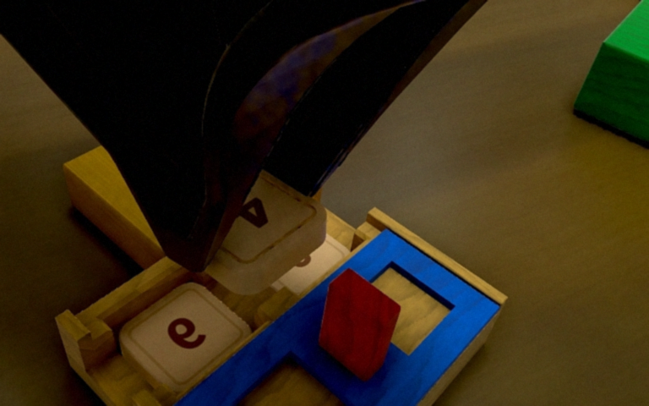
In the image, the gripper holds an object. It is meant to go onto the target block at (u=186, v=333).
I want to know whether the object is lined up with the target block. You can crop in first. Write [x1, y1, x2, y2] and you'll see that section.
[90, 46, 450, 406]
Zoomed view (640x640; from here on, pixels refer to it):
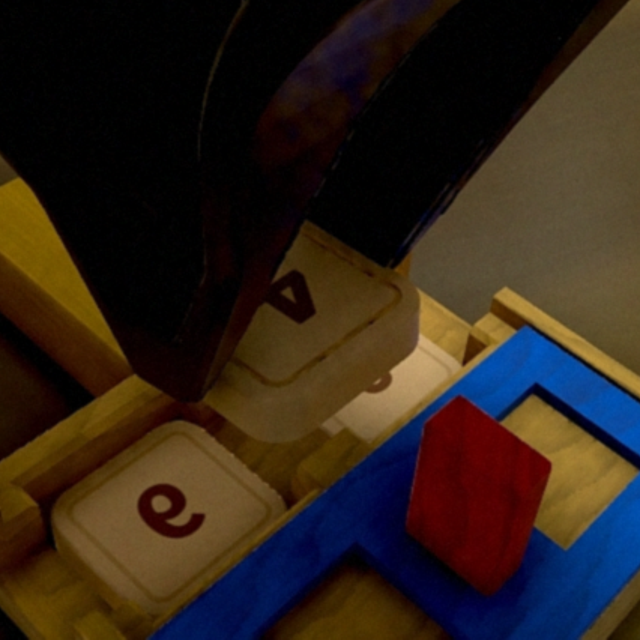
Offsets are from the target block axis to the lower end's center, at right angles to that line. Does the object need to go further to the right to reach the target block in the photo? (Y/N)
N
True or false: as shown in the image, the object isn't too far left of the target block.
True
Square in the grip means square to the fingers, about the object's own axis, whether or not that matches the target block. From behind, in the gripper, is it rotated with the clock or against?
against
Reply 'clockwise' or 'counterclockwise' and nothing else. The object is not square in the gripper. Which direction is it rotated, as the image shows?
counterclockwise
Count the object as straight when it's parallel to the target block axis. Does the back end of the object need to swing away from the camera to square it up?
No
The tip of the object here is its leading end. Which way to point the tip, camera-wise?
Away from the camera.
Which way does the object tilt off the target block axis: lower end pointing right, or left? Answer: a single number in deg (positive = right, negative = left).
4
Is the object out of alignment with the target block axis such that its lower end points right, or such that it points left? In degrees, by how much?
4 degrees right
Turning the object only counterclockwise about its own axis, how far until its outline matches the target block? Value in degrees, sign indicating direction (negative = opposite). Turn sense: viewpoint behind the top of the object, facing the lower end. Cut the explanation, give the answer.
0
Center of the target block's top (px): (170, 511)
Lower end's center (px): (282, 341)
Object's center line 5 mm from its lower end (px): (280, 312)
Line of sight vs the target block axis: 34 degrees
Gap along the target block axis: 39 mm
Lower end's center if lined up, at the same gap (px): (157, 338)
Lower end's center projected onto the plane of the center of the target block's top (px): (276, 511)
